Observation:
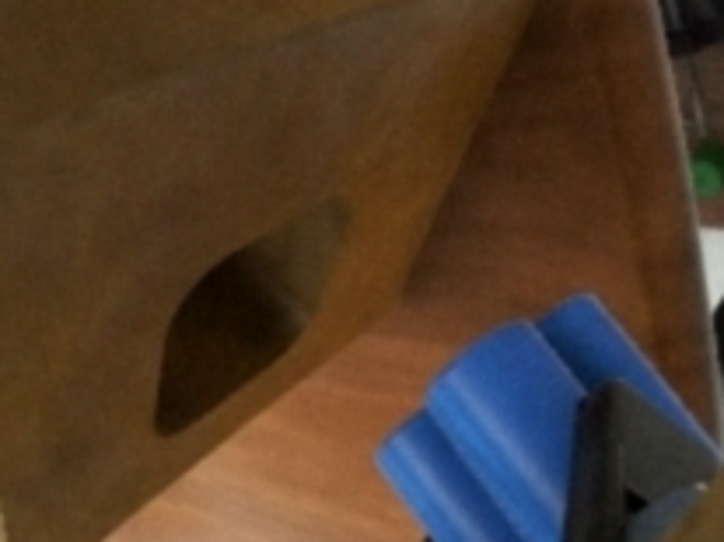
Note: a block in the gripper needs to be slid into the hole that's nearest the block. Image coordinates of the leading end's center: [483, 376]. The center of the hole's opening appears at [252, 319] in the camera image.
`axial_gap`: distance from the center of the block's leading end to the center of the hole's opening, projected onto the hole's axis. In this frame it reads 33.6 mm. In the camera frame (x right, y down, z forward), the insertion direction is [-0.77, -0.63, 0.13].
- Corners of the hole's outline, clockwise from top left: [172, 289], [366, 177], [306, 339], [149, 457]
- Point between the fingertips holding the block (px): [558, 503]
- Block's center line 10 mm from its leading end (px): [523, 428]
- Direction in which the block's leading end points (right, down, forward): [-0.59, -0.78, 0.22]
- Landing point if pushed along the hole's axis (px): [323, 246]
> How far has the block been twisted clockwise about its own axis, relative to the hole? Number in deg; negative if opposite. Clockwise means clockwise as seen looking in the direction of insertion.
5
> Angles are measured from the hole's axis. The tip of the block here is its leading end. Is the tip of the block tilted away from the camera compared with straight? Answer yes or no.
yes
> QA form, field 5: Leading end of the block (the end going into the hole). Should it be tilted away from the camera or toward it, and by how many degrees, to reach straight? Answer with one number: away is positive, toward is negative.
-5°
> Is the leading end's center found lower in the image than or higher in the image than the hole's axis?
Higher
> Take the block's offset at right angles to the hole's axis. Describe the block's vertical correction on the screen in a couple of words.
Move it down
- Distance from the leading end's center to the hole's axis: 16.5 mm
